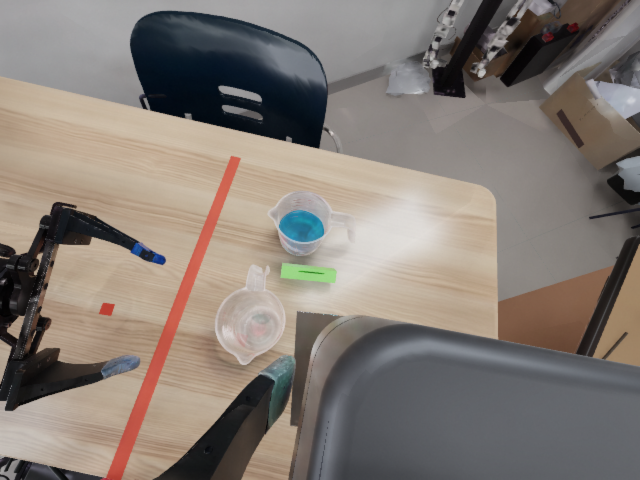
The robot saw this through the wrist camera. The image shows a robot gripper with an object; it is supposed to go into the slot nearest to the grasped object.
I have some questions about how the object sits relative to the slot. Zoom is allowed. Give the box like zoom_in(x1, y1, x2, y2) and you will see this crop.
zoom_in(260, 250, 360, 350)
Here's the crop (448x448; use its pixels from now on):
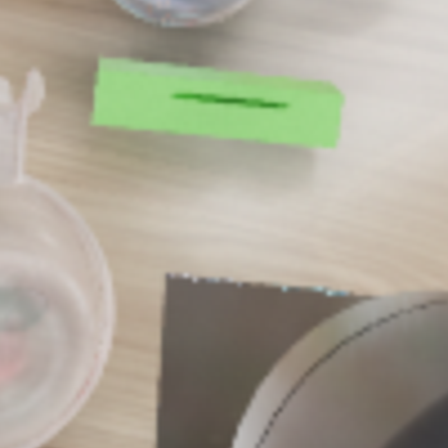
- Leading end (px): [272, 285]
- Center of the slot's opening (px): [233, 101]
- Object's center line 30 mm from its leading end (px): [287, 335]
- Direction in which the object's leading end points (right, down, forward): [-0.09, -0.05, 0.99]
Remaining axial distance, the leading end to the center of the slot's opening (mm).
Can't tell exactly from nearly end-on: probably 198 to 247 mm. A look from the side would settle it.
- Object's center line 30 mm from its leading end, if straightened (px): [290, 336]
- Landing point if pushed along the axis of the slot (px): [208, 104]
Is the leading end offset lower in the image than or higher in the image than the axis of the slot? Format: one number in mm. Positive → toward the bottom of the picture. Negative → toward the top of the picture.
1.0
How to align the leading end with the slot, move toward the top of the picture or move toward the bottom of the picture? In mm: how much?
Up, 1.0 mm
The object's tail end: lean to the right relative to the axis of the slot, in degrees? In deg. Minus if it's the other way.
-1
